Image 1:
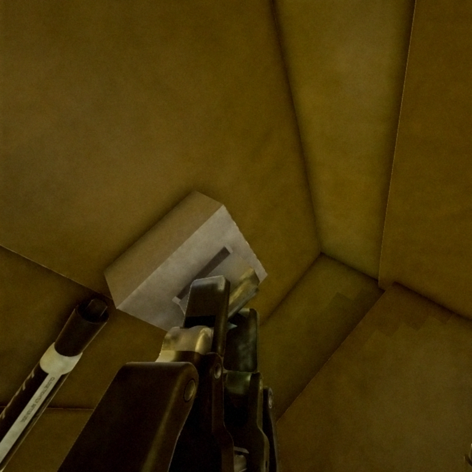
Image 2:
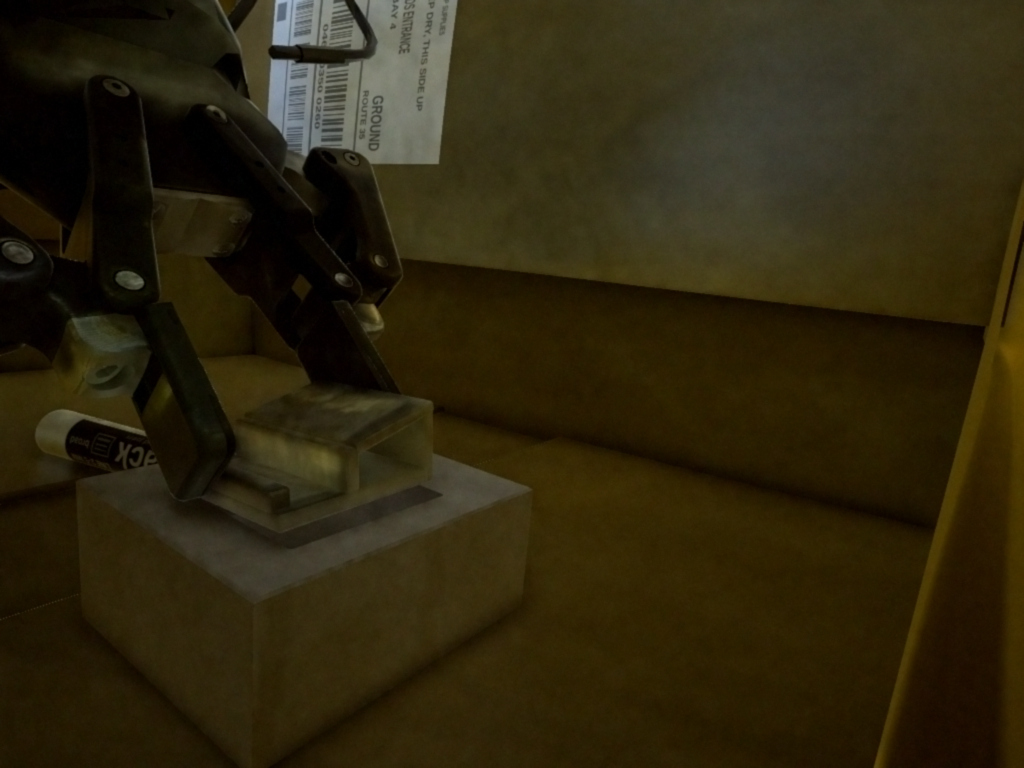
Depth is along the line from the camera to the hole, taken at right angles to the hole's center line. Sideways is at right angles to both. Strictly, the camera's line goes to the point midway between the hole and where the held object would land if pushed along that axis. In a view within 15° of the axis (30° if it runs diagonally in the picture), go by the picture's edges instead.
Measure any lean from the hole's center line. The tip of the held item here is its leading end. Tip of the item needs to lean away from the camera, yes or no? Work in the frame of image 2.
Yes
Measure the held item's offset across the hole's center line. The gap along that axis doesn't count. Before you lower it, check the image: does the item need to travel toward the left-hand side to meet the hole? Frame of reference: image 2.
No
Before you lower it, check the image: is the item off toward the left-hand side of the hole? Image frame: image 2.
Yes
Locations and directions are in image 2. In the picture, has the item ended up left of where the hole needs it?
Yes
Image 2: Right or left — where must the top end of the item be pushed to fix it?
It must be pushed to the right.
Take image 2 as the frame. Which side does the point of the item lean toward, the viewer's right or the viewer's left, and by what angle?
The viewer's right, 3°
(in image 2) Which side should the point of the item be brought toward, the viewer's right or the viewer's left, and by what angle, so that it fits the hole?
The viewer's left, 3°
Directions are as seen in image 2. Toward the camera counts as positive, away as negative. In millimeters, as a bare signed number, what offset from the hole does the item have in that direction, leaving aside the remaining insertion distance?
1.7
